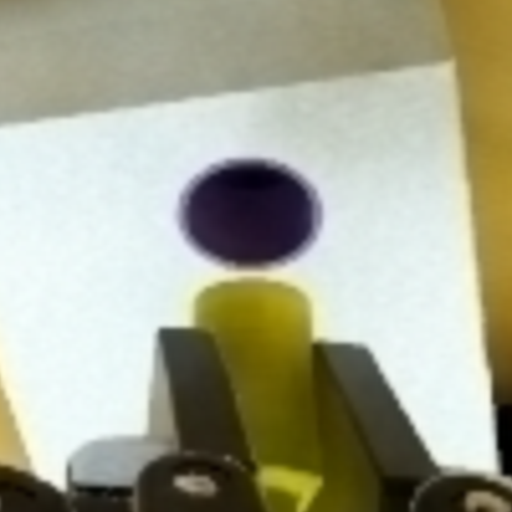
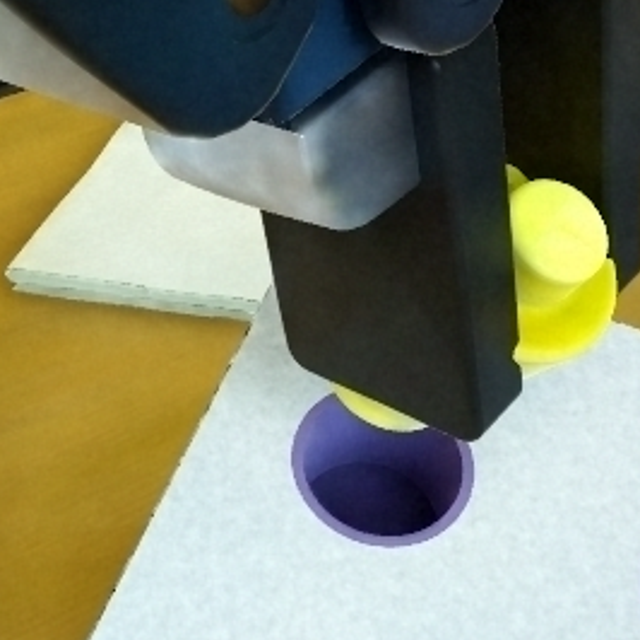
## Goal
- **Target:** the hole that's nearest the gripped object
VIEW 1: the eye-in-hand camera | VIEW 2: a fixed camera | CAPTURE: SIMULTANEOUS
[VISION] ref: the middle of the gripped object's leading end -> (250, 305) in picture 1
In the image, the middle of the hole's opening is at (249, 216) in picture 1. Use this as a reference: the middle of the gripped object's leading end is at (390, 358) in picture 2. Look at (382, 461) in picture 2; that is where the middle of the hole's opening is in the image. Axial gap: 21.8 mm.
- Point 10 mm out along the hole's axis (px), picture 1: (249, 259)
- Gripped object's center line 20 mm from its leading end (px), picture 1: (255, 449)
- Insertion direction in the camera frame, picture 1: [0.15, -0.54, 0.83]
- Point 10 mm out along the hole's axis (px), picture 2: (391, 421)
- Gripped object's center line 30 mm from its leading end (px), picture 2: (547, 237)
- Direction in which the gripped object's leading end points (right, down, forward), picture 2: [-0.24, 0.40, 0.88]
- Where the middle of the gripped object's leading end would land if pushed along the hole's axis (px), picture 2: (369, 453)
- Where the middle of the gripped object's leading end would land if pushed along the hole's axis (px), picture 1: (250, 206)
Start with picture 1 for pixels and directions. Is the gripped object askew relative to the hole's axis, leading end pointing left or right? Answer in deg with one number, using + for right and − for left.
-1
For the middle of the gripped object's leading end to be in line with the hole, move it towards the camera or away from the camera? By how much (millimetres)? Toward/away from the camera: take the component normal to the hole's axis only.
Away, 1.7 mm
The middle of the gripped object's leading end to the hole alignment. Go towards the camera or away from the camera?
Away
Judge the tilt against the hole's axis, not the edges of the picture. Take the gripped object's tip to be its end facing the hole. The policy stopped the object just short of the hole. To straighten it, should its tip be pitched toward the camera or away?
Its tip should be pitched away from the camera.
